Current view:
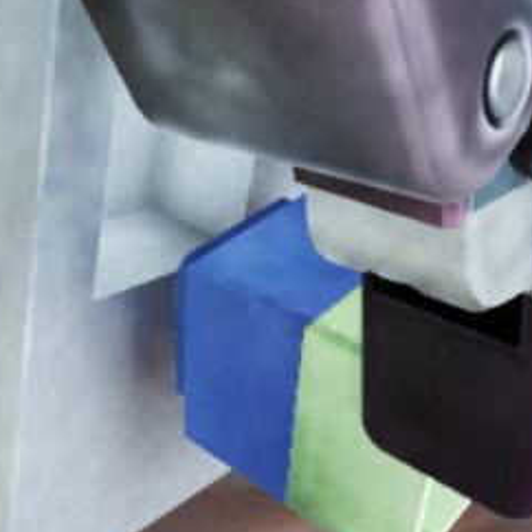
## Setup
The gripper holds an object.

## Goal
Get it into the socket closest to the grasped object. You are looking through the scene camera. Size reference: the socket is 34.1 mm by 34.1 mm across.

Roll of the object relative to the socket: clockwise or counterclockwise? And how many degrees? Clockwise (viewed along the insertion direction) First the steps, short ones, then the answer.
Across its leading end, its midline runs from (228, 360) to (235, 222)
Matched to the socket, that would run from (217, 367) to (247, 217)
So it's rolled about 12° counterclockwise
Final answer: 12° counterclockwise
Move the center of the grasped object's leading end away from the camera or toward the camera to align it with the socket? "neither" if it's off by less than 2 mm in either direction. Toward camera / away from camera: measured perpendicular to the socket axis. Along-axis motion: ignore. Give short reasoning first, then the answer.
Leading end at (231, 295), socket at (187, 170)
Gap along the axis ≈ 8.6 mm
Pushed straight in, it lands at (190, 273)
Its miss has a component of 46.7 px away from the camera
Scale that way ≈ 3.64 px/mm
Offset = 46.7 / 3.64 = 12.8 mm
Final answer: toward
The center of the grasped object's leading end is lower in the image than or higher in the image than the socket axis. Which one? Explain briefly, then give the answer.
Leading end at (231, 295), socket at (187, 170)
Gap along the axis ≈ 8.6 mm
Pushed straight in, it lands at (190, 273)
Its miss has a component of 92.2 px down in the image
Scale that way ≈ 6.45 px/mm
Offset = 92.2 / 6.45 = 14.3 mm
Final answer: lower
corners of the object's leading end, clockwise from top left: (173, 260), (289, 190), (278, 322), (173, 401)
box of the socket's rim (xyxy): [92, 50, 274, 301]
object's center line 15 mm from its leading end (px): (310, 337)
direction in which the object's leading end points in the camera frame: [-0.75, -0.38, 0.54]
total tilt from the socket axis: 1°
